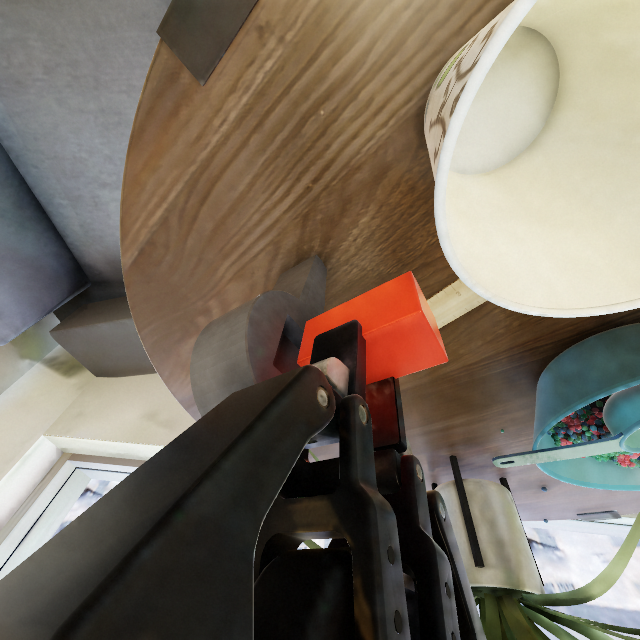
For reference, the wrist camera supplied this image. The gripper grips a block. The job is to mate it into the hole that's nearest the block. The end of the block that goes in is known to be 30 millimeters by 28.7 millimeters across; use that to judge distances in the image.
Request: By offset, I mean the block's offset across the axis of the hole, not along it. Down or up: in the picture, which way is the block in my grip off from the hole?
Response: down

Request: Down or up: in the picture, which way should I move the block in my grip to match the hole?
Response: up

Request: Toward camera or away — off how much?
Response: 5.9 mm away from the camera.
